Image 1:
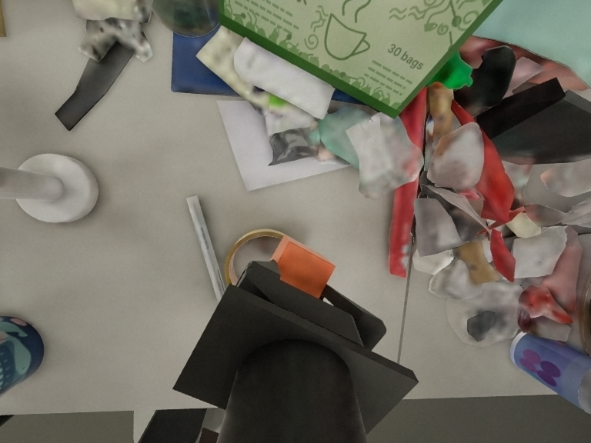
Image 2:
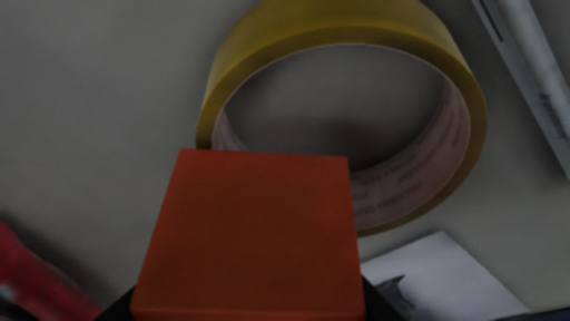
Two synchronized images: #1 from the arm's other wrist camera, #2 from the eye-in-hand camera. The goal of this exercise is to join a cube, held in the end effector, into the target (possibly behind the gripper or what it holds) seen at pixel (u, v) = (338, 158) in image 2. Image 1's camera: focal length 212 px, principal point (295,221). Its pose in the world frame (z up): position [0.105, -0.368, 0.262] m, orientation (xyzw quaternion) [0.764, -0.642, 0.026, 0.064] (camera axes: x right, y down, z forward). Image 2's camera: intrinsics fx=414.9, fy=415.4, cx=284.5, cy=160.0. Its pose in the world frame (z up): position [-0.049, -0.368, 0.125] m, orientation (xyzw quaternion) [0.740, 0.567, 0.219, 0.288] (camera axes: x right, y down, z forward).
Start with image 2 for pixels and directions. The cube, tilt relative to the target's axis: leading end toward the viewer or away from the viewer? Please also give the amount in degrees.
0°
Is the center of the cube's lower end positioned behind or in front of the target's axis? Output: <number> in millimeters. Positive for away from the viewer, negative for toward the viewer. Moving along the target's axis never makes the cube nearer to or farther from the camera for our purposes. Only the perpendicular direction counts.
16
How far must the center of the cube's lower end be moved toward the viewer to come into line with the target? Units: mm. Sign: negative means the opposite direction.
16
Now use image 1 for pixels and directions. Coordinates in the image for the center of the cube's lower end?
(292,264)
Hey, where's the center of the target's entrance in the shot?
(265,268)
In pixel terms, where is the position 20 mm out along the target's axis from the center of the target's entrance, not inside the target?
(265,274)
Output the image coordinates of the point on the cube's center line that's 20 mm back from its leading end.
(294,269)
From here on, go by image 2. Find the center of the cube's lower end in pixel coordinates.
(261,207)
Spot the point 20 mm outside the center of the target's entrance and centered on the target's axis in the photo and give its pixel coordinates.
(345,207)
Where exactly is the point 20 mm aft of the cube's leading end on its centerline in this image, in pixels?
(258,260)
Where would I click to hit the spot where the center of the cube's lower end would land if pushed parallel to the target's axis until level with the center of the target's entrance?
(262,196)
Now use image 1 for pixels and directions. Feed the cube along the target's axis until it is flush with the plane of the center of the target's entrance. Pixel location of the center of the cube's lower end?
(291,263)
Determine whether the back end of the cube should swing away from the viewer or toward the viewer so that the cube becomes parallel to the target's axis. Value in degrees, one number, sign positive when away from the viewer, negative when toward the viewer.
0
